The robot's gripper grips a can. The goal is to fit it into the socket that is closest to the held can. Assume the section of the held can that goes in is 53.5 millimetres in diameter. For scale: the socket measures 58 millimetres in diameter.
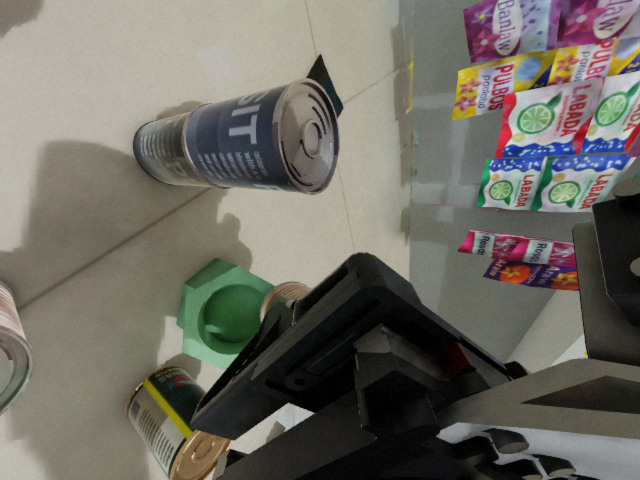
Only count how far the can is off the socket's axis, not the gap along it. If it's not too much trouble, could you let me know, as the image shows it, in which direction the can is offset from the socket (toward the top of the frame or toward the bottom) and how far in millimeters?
Toward the top of the frame, 3.9 mm
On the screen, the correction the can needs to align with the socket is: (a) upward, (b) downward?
(b) downward
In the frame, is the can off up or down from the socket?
up
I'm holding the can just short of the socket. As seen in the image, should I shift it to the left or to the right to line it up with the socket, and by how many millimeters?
To the left, 45.8 mm
